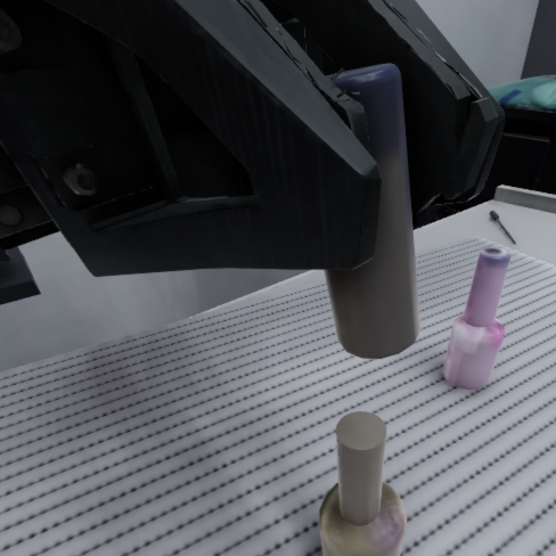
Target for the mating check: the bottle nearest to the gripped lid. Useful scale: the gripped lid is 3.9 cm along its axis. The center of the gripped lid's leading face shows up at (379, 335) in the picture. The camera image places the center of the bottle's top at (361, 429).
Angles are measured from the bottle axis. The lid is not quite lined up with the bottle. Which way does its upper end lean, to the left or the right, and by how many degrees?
To the left, 9°

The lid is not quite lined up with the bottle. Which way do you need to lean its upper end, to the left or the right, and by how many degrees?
To the right, 9°

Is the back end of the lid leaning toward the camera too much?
Yes

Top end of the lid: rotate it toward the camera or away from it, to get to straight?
Away

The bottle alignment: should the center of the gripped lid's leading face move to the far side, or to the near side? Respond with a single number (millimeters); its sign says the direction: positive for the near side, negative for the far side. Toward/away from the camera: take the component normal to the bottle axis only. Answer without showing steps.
+2
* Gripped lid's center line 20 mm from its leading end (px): (364, 229)
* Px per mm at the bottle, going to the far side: 3.3
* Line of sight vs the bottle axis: 41°
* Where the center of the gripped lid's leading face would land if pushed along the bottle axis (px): (374, 424)
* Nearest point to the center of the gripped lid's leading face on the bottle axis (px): (363, 340)
